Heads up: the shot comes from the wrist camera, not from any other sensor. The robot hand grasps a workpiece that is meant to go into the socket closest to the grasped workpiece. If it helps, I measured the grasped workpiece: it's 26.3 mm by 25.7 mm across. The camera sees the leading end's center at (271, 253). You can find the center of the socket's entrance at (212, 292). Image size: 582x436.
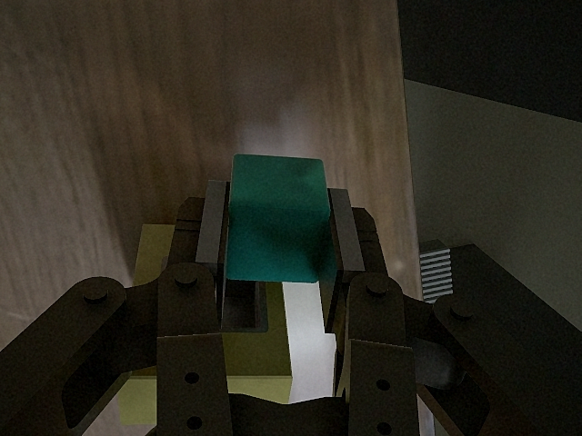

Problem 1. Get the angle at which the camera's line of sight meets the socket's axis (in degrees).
45
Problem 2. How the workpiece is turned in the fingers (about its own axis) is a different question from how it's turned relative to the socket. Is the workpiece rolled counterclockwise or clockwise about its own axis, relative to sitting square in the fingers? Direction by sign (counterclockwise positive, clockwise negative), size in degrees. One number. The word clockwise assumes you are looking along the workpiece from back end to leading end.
0
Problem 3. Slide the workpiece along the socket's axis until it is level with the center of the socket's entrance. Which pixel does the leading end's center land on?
(268, 280)
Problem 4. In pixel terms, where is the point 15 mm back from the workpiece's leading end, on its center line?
(275, 213)
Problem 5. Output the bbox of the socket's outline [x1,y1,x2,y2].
[161, 260, 261, 327]
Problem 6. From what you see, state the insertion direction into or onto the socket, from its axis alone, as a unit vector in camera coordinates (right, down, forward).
[-0.11, 0.78, 0.61]
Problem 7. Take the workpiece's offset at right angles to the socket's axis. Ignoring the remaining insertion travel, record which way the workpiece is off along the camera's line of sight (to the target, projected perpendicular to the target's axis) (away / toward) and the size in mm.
Away, 6.8 mm
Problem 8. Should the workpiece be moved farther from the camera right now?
No
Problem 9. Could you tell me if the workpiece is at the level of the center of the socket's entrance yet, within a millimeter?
no
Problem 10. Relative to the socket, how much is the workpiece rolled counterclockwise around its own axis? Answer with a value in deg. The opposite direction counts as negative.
-3
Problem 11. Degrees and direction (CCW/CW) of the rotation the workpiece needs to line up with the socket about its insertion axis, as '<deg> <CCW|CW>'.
3 CCW
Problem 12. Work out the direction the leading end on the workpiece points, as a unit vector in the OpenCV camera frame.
[-0.10, 0.79, 0.60]
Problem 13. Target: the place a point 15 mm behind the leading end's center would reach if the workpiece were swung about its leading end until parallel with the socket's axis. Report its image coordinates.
(276, 214)
